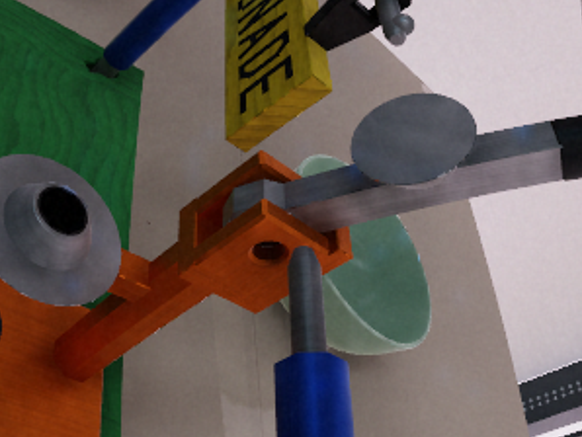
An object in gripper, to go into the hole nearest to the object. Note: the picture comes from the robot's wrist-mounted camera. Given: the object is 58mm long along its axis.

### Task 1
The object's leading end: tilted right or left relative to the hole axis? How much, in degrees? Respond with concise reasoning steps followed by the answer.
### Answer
Leading end at (303, 250)
30 mm back along its center line: (312, 399)
If it were straight, that would be at (315, 399)
The difference has a component of 3.1 px left
At about 6.18 px/mm, that's 3.1 / 6.18 = 0.5 mm
Its back end leans asin(0.5 / 30) = 1° that way, so its leading end points right
Answer: Right, 1°

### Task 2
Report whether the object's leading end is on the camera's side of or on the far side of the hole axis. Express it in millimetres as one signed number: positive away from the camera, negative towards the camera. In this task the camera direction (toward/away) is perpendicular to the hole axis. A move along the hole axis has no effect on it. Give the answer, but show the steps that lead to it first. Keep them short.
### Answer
Leading end at (303, 250), hole at (268, 253)
Gap along the axis ≈ 6.9 mm
Pushed straight in, it lands at (300, 222)
Its miss has a component of 28.7 px towards the camera
Scale that way ≈ 3.14 px/mm
Offset = 28.7 / 3.14 = 9.1 mm
Answer: -9.1
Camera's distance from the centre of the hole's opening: 13.8 cm
